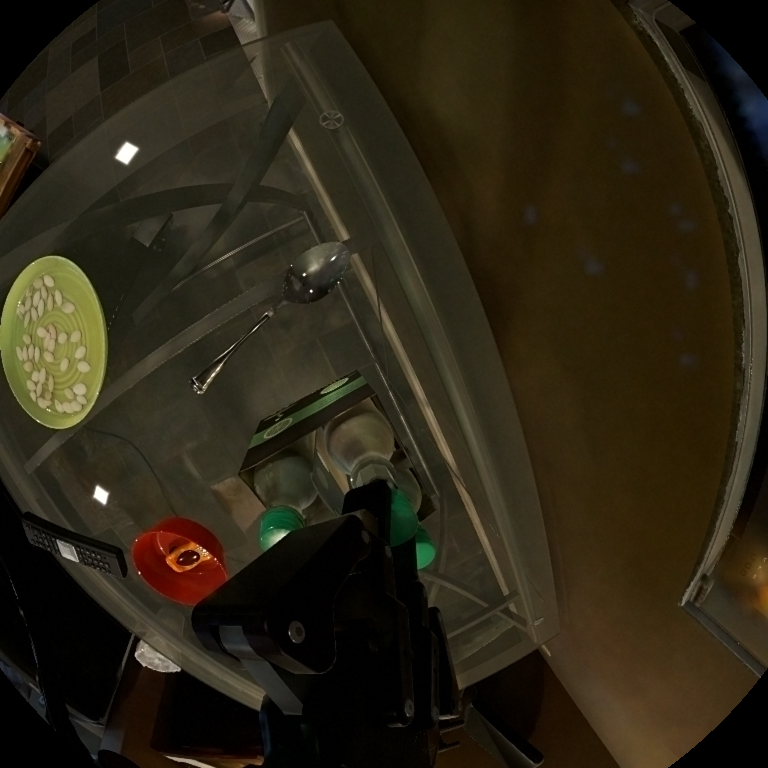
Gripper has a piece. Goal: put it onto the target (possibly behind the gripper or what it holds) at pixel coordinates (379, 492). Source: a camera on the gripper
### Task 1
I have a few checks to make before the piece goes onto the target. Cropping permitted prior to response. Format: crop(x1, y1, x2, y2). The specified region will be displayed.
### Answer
crop(330, 450, 430, 550)
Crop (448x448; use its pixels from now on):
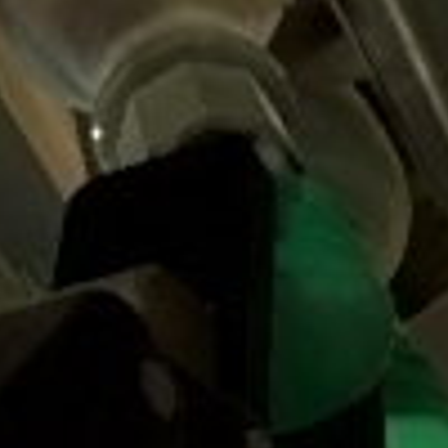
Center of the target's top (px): (220, 189)
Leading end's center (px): (248, 260)
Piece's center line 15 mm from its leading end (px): (280, 345)
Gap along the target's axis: 8.4 mm

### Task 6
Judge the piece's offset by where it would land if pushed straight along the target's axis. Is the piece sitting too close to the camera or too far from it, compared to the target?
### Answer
Too far

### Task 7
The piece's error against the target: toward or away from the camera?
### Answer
Away

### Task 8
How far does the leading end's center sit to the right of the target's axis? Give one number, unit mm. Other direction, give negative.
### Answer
+0.1

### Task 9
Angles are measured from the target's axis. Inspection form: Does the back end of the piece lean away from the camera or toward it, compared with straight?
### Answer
The back end leans 3.8° away from the camera.
